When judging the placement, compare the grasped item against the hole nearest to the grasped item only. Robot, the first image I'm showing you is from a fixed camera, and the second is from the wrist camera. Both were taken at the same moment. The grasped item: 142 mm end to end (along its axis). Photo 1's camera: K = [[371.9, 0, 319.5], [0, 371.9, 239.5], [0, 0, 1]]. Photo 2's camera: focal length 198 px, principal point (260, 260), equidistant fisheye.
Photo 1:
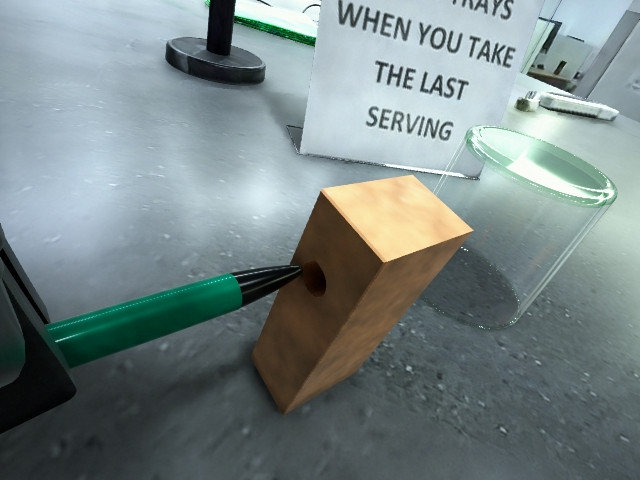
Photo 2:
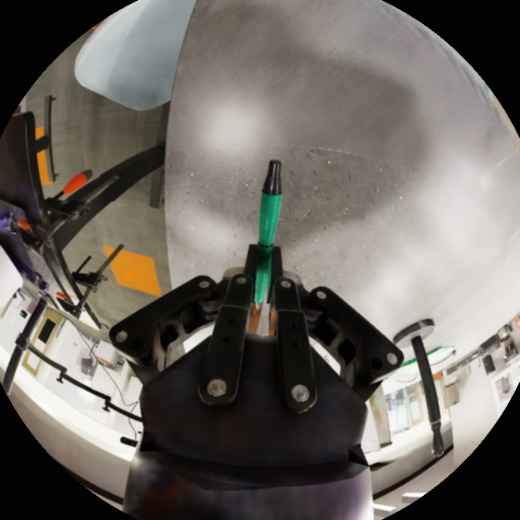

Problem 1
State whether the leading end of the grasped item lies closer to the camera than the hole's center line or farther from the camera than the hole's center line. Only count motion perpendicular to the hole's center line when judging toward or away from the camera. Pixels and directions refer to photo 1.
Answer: Farther

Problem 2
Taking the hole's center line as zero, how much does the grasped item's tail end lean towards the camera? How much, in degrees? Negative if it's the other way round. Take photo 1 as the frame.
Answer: 3

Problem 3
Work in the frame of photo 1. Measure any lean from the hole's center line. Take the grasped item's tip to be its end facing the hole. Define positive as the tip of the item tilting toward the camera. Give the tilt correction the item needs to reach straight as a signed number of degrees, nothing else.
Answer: 3
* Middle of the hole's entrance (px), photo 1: (314, 278)
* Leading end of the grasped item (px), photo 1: (298, 270)
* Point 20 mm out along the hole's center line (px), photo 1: (253, 299)
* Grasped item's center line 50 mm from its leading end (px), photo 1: (116, 328)
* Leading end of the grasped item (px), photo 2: (257, 310)
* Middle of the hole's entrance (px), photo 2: (250, 312)
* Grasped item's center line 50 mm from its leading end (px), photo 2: (261, 278)
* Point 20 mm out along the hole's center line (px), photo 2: (251, 300)
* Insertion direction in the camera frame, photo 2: [-0.11, 0.73, 0.68]
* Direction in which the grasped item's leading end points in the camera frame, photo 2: [-0.08, 0.71, 0.70]
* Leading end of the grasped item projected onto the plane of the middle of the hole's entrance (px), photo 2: (256, 310)
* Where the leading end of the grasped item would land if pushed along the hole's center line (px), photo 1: (299, 270)
